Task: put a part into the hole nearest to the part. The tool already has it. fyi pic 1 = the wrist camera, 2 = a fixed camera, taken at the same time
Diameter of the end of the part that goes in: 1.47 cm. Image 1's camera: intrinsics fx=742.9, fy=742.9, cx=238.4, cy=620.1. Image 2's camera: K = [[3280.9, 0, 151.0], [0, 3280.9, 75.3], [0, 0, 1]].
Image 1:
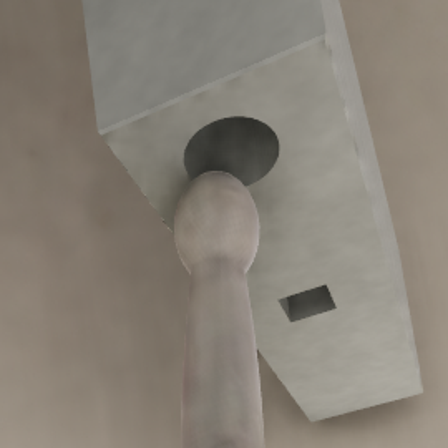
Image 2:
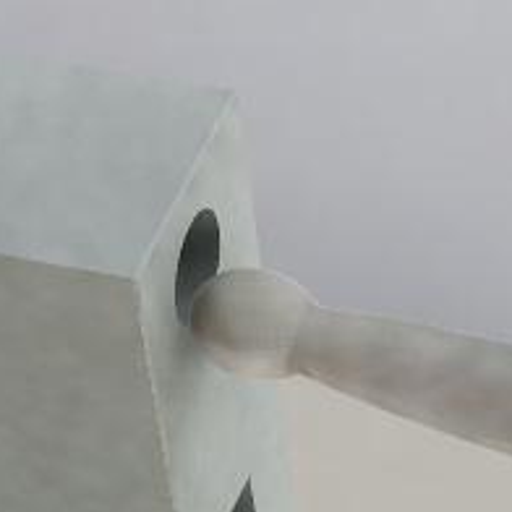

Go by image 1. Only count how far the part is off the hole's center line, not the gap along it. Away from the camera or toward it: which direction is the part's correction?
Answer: Toward the camera.
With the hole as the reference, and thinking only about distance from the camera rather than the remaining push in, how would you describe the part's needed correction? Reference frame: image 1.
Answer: Closer to the camera
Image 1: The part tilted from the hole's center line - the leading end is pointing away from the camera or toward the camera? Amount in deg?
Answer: 2° toward
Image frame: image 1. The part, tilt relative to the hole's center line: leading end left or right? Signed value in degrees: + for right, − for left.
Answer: 6
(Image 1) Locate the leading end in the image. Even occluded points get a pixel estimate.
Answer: (215, 178)
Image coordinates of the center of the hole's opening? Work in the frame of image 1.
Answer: (231, 155)
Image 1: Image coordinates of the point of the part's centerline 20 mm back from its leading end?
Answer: (218, 288)
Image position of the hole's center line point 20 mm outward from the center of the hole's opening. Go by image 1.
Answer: (247, 264)
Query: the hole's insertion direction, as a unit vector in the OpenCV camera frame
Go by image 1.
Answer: [-0.13, -0.98, 0.13]
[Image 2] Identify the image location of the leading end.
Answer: (193, 306)
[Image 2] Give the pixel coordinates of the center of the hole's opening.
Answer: (197, 268)
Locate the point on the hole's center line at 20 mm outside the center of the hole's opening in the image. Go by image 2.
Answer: (339, 294)
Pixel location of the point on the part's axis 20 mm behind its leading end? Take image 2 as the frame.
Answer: (328, 345)
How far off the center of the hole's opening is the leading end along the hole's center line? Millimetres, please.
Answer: 0.5 mm
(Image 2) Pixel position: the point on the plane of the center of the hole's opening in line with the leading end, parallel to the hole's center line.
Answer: (189, 305)
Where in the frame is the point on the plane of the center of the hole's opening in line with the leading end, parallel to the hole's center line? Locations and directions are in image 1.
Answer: (215, 175)
